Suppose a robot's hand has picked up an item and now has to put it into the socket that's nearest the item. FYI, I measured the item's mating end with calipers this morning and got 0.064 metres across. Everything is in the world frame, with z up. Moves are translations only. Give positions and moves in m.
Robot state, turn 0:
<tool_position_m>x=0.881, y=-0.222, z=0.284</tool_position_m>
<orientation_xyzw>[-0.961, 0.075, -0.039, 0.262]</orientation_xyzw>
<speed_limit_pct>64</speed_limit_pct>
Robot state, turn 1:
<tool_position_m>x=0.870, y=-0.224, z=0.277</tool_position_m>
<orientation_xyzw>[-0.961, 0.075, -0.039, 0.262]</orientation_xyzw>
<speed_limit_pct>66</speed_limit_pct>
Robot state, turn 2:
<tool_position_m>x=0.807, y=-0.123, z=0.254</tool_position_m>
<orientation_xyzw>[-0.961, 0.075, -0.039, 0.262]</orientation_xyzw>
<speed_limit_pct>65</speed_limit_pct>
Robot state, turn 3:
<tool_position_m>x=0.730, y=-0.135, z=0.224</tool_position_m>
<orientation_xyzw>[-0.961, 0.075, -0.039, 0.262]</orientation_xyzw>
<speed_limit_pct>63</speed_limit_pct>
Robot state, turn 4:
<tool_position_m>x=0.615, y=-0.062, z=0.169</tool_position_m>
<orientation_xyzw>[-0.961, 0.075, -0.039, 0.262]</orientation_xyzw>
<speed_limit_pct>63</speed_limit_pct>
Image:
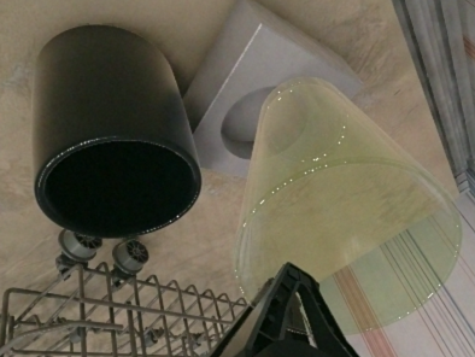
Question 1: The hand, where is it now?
x=0.615, y=-0.062, z=0.169
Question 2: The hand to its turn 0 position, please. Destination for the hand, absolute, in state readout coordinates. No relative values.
x=0.881, y=-0.222, z=0.284
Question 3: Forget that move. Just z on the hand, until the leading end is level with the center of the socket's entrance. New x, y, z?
x=0.615, y=-0.062, z=0.147
